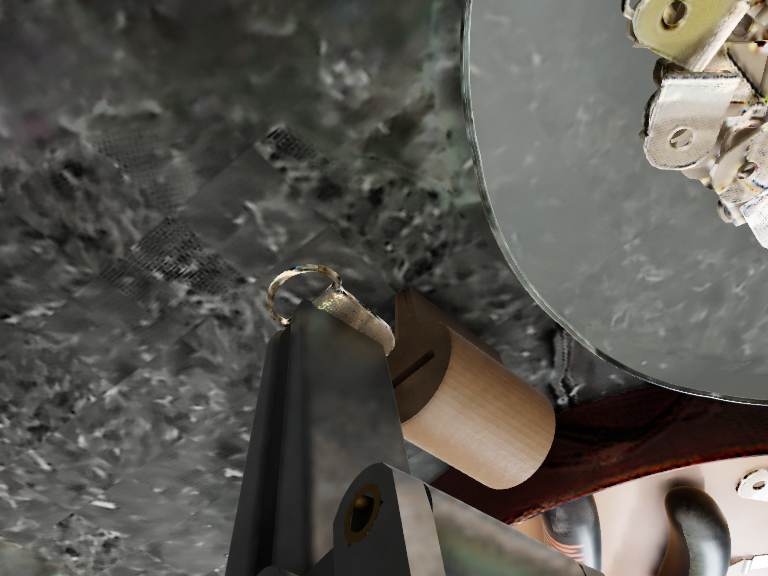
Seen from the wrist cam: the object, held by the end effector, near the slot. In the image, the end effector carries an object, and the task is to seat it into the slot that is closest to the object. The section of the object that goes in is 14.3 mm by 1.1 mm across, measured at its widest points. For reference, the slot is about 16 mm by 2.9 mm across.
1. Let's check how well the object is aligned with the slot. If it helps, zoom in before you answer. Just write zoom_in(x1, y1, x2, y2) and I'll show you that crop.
zoom_in(250, 240, 500, 490)
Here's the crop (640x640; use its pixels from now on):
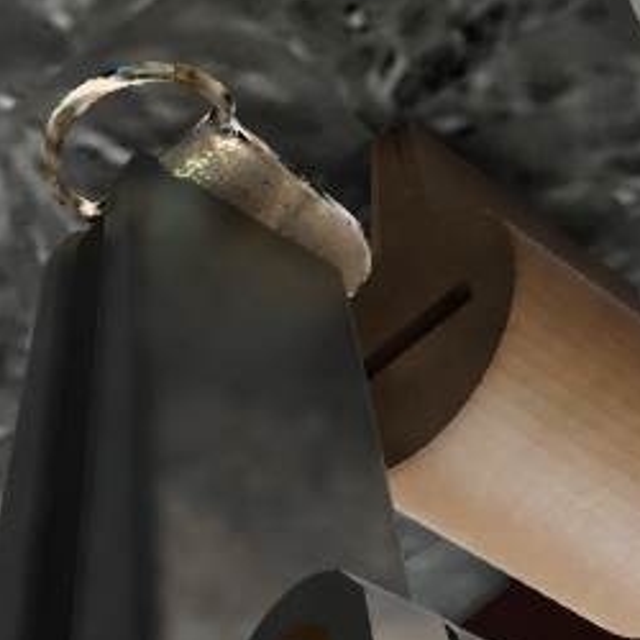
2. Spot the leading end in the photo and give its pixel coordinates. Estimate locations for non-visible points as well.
(339, 301)
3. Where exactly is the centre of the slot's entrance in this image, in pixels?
(407, 337)
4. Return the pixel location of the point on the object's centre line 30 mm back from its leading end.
(72, 94)
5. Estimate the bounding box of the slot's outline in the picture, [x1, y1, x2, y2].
[344, 274, 473, 398]
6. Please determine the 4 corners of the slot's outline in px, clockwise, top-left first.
(344, 374), (470, 274), (473, 297), (346, 398)
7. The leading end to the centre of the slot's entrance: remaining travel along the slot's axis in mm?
8 mm
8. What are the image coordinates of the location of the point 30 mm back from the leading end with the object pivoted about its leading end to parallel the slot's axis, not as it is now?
(56, 121)
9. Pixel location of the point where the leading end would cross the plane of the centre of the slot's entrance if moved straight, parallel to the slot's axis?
(404, 343)
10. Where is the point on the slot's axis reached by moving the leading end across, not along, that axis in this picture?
(341, 295)
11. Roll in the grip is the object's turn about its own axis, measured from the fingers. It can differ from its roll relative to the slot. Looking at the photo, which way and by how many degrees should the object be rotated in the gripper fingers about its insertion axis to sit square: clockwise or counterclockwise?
counterclockwise, 7°
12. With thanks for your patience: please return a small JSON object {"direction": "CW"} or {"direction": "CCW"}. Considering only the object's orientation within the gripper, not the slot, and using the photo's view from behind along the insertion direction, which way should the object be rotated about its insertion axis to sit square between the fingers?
{"direction": "CCW"}
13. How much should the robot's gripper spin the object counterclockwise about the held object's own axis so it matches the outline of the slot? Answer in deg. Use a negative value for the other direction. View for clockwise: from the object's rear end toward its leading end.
1
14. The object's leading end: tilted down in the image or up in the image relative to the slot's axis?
Down
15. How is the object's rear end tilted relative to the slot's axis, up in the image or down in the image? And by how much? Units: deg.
Up, 5°
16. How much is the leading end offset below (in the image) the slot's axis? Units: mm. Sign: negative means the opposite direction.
1
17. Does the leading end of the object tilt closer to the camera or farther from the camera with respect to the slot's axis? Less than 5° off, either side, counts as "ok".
ok
